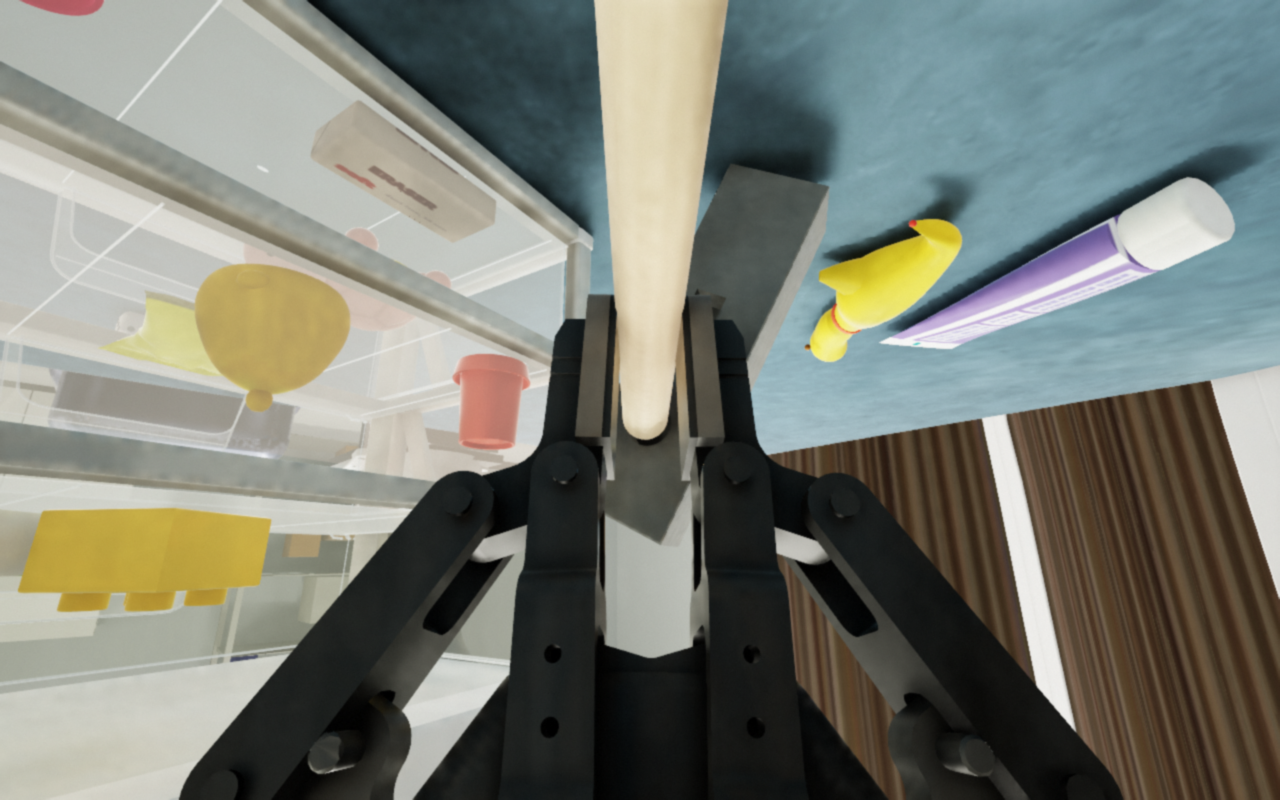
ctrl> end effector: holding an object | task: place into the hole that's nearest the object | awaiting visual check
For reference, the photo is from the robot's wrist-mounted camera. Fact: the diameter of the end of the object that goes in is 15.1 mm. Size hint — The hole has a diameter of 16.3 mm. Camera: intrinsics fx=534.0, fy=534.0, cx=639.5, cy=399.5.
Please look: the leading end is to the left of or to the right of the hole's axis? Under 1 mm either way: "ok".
ok

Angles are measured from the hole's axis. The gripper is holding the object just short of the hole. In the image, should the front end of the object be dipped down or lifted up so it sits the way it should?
up

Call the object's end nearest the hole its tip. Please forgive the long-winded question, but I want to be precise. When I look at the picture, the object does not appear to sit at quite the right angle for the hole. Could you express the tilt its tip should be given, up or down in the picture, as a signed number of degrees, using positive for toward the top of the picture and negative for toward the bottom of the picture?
+7°

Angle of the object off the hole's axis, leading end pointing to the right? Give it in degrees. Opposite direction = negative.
-16

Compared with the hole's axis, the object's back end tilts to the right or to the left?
Right

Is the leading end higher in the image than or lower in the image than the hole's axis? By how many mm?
Lower, 0.2 mm
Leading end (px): (645, 420)
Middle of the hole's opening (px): (648, 422)
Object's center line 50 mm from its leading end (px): (647, 349)
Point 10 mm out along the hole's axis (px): (640, 415)
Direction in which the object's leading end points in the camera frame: [0.00, 0.40, 0.92]
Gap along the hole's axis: 4.1 mm
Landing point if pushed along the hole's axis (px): (648, 423)
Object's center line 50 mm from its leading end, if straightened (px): (594, 373)
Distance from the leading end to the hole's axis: 0.2 mm
